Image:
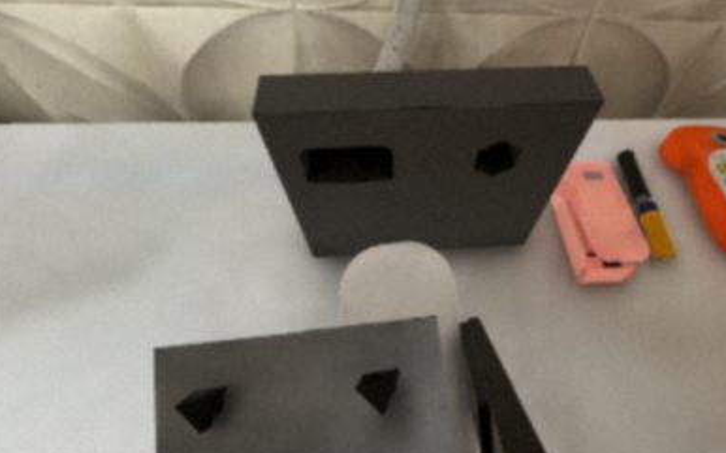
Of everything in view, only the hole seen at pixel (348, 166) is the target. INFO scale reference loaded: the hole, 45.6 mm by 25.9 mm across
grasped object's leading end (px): [394, 248]
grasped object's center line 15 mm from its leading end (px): [398, 286]
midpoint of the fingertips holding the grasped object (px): [405, 355]
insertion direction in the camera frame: [-0.08, -0.86, 0.50]
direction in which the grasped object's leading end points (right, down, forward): [-0.11, -0.96, 0.25]
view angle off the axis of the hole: 47°
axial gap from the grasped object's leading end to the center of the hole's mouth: 60.8 mm
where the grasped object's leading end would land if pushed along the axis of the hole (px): [387, 136]

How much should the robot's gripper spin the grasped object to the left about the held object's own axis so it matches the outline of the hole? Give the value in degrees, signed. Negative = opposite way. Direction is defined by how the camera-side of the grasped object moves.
-10

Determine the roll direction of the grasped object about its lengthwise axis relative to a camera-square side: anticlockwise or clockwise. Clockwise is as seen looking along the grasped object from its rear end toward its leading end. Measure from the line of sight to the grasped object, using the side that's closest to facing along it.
anticlockwise

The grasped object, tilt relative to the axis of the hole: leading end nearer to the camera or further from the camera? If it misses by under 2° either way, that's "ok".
nearer

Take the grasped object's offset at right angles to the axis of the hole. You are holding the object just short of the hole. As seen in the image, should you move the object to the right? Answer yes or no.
No

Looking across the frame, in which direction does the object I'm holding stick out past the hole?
To the right.

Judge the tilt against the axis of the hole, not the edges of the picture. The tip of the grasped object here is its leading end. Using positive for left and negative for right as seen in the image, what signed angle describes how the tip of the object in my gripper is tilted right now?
3°

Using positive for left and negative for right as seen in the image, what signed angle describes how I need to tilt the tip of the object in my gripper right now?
-3°

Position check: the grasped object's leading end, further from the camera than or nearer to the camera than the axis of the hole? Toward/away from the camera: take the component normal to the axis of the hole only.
nearer

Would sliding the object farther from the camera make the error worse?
No
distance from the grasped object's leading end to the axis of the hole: 27.4 mm
